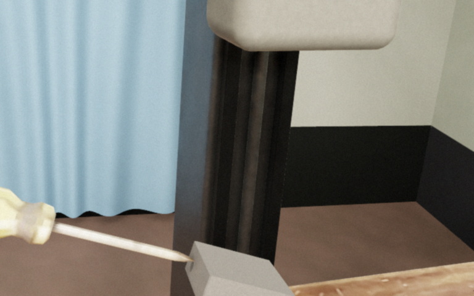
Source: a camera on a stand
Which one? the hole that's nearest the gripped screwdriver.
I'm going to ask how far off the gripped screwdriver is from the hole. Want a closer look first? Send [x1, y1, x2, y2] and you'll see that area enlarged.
[120, 196, 220, 296]
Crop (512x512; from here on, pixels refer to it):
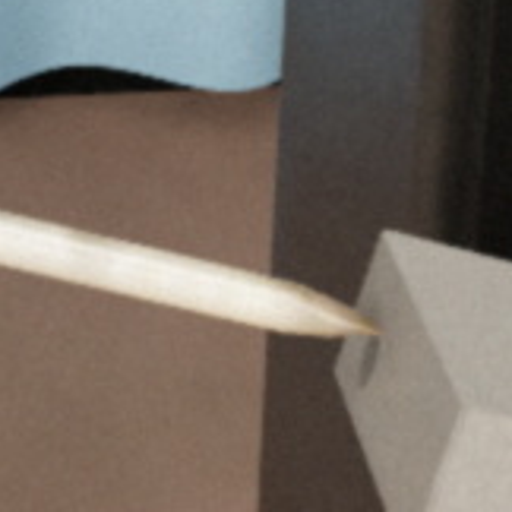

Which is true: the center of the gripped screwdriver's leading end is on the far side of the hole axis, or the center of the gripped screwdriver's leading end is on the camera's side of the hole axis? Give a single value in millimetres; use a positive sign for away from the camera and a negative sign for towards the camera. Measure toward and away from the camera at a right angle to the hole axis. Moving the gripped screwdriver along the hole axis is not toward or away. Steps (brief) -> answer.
Leading end at (377, 329), hole at (369, 360)
Gap along the axis ≈ 0.8 mm
Pushed straight in, it lands at (385, 331)
Its miss has a component of 9.0 px towards the camera
Scale that way ≈ 2.57 px/mm
Offset = 9.0 / 2.57 = 3.5 mm
Final answer: -3.5

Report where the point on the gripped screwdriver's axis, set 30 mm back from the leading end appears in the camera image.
(76, 256)

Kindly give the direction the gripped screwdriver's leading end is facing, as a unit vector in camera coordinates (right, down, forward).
[0.93, 0.27, 0.26]

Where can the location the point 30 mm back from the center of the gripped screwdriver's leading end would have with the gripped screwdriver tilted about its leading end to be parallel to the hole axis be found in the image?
(78, 253)

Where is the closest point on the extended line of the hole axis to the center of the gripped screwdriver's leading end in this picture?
(360, 358)
